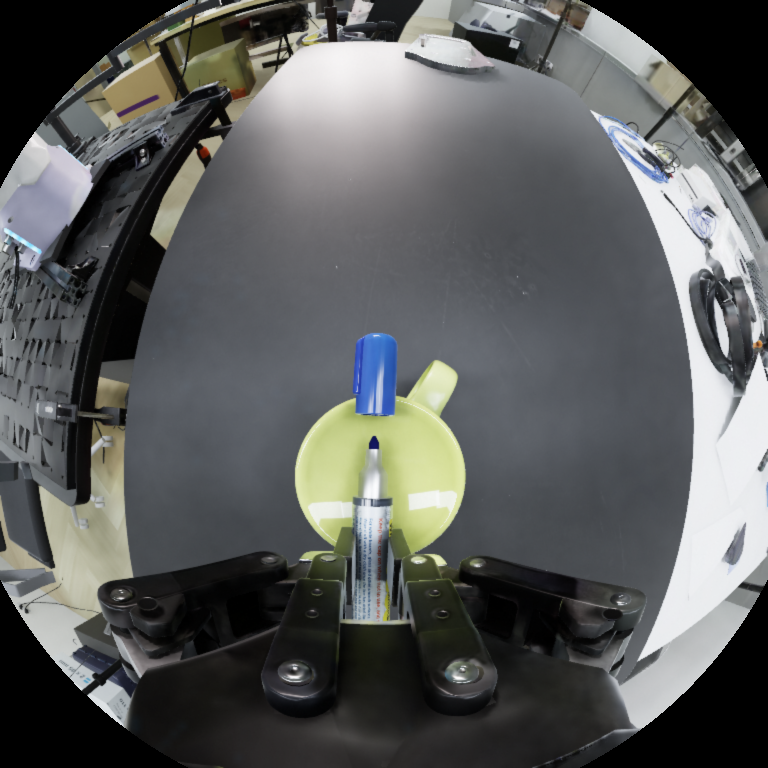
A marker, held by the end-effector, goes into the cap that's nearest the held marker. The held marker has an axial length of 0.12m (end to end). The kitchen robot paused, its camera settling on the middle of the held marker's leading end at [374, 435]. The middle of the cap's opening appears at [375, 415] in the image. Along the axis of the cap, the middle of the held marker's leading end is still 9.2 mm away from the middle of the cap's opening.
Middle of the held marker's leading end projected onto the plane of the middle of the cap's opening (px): [375, 415]
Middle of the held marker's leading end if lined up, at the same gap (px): [374, 435]
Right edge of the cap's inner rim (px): [389, 415]
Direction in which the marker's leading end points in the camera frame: [0.02, -0.96, 0.26]
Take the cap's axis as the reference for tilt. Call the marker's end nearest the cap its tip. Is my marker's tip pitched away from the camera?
Yes.
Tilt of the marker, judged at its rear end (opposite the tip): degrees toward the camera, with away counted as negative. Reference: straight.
6.4°
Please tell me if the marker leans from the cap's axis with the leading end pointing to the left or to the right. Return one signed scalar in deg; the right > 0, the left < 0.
-0.9
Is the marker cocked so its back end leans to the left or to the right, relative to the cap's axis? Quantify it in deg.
Right, 0.9 degrees
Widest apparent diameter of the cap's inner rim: 29 px
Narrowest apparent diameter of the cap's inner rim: 1 px
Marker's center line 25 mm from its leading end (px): [372, 491]
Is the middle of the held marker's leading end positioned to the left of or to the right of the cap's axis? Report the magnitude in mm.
Right, 0.1 mm
